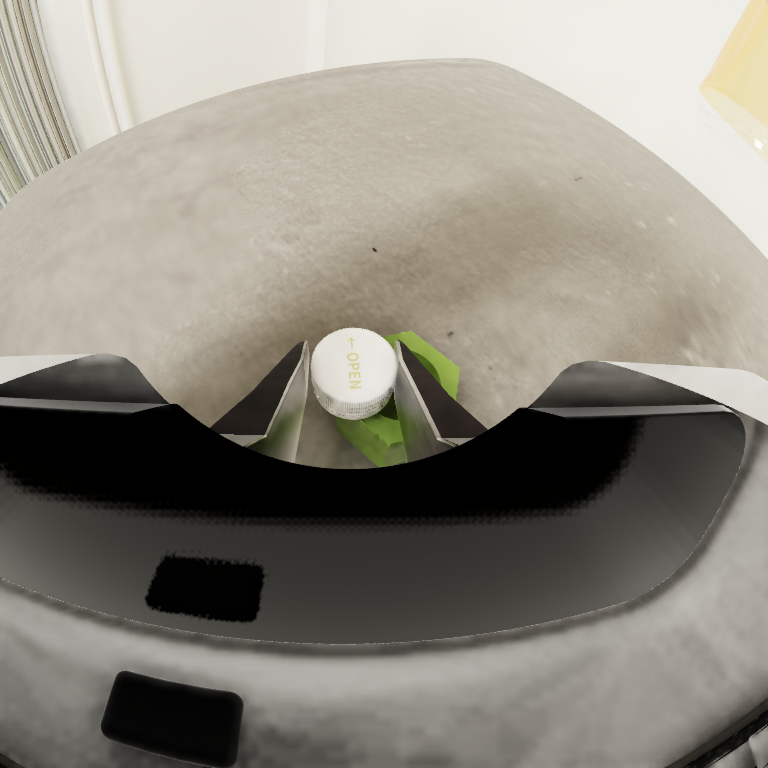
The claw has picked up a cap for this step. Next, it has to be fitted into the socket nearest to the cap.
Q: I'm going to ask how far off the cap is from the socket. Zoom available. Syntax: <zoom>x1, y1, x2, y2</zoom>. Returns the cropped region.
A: <zoom>200, 280, 520, 600</zoom>
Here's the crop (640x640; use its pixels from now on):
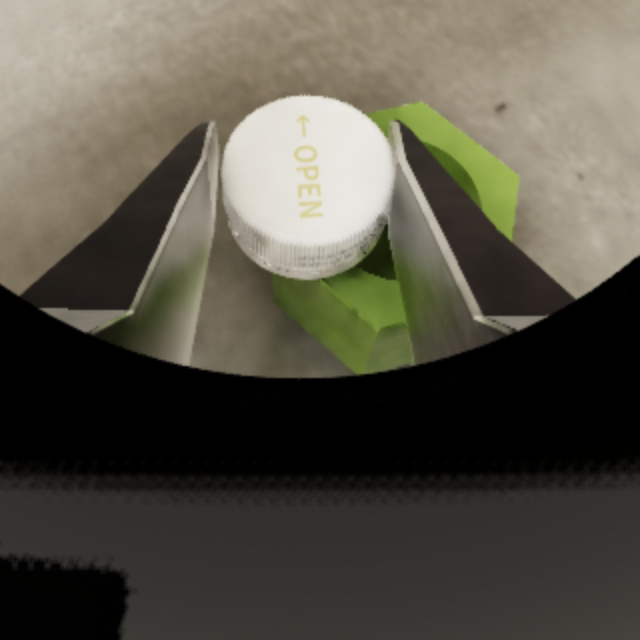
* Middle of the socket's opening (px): [402, 205]
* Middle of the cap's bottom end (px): [306, 205]
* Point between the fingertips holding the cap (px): [307, 139]
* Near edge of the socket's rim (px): [390, 279]
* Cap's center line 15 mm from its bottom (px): [308, 164]
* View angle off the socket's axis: 29°
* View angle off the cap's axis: 27°
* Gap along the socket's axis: 2.3 mm
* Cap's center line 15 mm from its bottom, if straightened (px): [309, 163]
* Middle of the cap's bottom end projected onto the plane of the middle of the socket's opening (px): [306, 210]
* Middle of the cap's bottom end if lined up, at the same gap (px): [404, 200]
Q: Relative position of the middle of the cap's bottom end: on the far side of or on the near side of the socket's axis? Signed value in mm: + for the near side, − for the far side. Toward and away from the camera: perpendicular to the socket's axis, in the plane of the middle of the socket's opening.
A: 5.1
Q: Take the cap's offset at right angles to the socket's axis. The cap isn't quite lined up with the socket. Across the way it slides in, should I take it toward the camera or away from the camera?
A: away
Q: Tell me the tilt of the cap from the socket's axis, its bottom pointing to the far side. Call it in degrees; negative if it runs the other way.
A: 1
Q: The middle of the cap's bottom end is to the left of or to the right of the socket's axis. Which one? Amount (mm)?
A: Left, 17.8 mm
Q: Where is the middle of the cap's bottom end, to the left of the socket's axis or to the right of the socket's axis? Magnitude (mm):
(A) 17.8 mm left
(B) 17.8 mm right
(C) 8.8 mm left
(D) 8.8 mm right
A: A
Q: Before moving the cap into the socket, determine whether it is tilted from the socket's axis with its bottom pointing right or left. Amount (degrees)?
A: 0°
